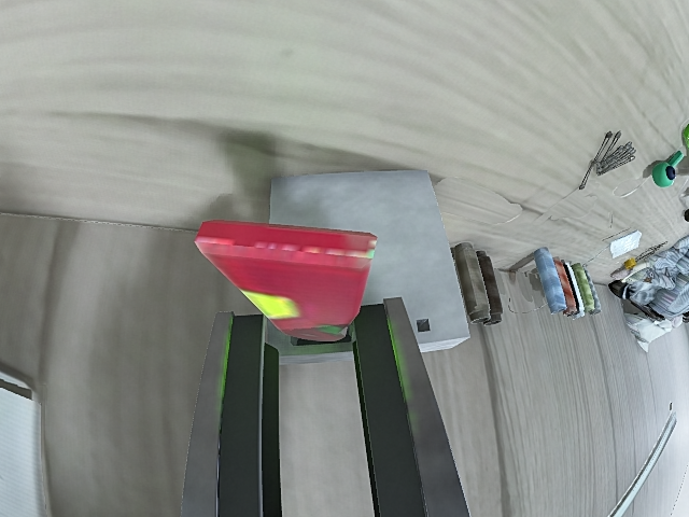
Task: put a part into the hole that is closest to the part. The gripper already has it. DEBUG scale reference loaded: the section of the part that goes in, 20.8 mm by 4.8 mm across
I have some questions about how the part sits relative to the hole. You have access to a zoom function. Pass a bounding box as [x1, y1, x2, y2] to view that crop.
[280, 210, 450, 380]
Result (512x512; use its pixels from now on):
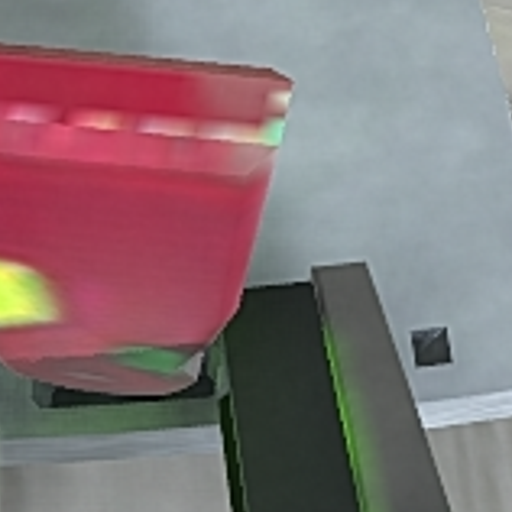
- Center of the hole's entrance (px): (126, 376)
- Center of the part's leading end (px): (106, 373)
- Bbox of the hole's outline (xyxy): [30, 343, 221, 408]
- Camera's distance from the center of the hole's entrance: 11.1 cm
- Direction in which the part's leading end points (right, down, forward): [-0.02, 0.39, 0.92]
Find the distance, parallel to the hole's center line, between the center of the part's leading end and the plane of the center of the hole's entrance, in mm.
Unclear from nearly end-on: about 1 to 13 mm. A look from the side would help.
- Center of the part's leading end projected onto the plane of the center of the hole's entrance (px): (108, 380)
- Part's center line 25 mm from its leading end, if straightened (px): (87, 311)
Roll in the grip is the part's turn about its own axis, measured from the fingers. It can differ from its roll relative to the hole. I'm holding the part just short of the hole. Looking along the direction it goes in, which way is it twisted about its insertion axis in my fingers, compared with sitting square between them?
Clockwise
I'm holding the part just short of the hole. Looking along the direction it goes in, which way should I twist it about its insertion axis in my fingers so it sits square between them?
Counterclockwise
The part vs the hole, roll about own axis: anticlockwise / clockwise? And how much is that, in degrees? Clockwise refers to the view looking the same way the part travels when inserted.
10 degrees clockwise
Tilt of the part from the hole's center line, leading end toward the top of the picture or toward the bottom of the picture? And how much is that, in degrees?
3 degrees up
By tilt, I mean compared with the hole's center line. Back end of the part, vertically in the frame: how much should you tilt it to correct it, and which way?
3°, up
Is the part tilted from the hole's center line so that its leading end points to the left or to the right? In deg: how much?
0 degrees
